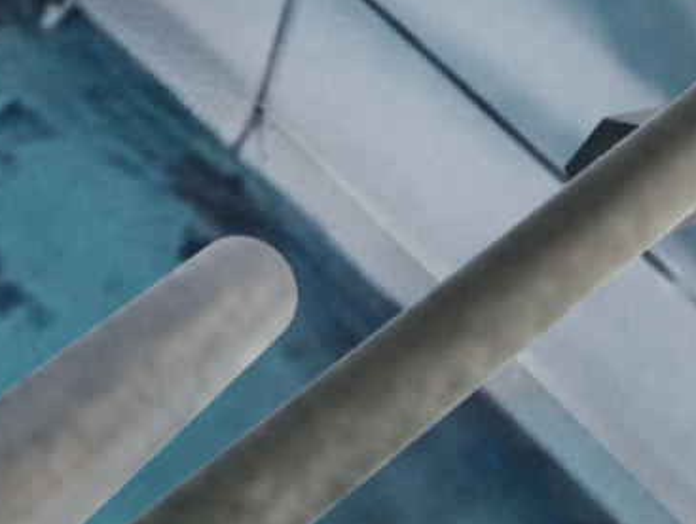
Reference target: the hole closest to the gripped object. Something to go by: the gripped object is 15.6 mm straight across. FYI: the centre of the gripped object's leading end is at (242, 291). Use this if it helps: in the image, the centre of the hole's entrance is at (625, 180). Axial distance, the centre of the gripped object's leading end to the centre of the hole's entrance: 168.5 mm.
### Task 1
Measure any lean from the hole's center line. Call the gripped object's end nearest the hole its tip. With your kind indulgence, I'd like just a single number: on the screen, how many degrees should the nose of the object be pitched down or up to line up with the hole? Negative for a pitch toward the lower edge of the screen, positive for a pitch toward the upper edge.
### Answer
-8°
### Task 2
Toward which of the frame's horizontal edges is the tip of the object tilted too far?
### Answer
Toward the top edge
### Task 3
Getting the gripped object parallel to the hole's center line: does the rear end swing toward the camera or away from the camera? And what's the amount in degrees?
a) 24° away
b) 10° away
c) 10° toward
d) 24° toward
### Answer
b
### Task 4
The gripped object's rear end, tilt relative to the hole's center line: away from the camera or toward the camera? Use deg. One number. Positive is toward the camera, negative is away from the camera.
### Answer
10
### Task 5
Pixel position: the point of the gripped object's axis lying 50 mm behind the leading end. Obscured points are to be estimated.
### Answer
(119, 393)
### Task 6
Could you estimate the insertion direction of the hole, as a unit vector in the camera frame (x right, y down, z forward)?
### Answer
[0.42, -0.05, 0.91]
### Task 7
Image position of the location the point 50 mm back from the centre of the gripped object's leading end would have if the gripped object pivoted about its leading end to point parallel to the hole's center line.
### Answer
(37, 351)
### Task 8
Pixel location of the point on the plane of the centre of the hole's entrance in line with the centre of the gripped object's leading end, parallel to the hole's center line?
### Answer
(624, 179)
